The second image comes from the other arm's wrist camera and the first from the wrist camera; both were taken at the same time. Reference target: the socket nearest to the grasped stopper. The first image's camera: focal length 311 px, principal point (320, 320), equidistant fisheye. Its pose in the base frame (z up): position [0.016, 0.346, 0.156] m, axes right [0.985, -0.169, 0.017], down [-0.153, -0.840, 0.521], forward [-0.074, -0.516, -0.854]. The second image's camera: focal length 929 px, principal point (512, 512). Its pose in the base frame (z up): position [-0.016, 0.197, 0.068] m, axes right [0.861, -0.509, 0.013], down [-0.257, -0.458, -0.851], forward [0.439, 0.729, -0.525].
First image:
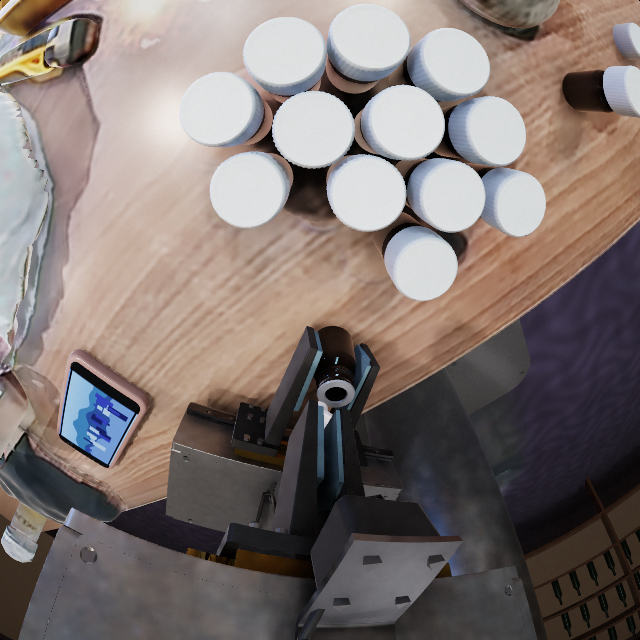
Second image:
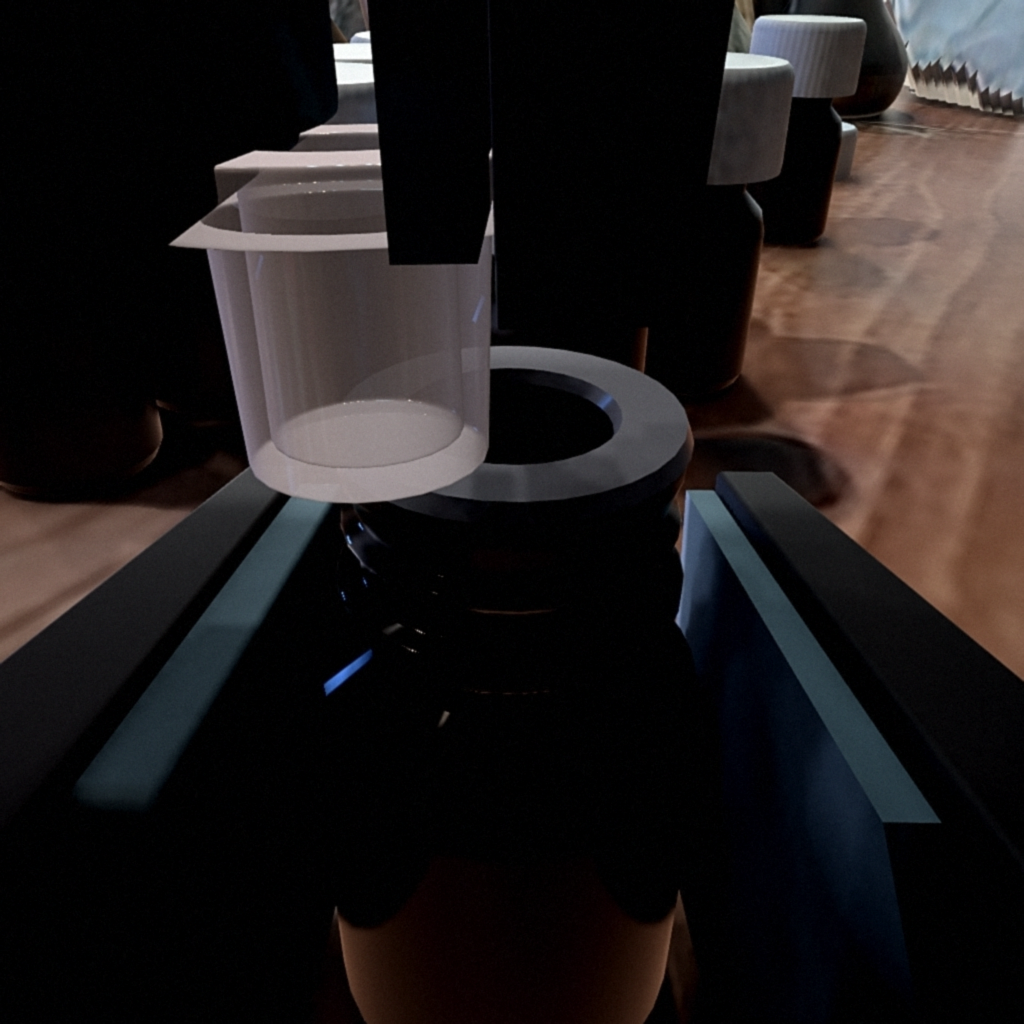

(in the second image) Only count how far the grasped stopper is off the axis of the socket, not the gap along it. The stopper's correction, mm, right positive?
6.7 mm
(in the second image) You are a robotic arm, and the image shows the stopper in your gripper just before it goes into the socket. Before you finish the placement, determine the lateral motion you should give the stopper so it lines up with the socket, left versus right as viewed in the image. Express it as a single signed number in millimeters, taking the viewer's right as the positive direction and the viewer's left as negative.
+6.7 mm
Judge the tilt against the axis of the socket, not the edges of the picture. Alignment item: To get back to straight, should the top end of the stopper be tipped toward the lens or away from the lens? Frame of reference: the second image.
The top end should be tipped 5° toward the lens.
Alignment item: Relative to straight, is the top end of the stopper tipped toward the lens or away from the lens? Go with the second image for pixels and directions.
The top end is tipped 5° away from the lens.
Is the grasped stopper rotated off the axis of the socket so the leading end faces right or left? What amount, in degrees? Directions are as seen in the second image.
Right, 1°
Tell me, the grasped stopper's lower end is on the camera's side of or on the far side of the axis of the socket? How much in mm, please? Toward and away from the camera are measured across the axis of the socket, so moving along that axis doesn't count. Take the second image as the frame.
Camera's side, 9.2 mm
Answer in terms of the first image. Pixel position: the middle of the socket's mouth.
(336, 395)
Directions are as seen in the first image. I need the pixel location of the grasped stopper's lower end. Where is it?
(317, 408)
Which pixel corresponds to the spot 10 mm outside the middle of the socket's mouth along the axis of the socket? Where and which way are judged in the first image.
(337, 410)
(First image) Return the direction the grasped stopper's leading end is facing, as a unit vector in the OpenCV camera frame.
[-0.02, -0.44, 0.90]
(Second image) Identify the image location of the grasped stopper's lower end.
(371, 453)
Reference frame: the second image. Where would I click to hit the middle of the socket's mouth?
(512, 412)
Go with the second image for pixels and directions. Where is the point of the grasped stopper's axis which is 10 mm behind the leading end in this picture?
(349, 208)
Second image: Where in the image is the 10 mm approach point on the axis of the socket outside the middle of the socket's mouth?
(515, 219)
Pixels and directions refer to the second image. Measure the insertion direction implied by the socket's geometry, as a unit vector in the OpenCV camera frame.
[-0.01, 0.85, 0.53]
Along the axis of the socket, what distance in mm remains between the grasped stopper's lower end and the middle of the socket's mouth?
2.6 mm
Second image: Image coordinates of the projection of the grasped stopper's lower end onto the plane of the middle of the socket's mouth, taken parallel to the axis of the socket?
(375, 505)
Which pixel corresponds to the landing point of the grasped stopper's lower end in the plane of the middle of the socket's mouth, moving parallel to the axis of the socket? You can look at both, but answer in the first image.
(317, 404)
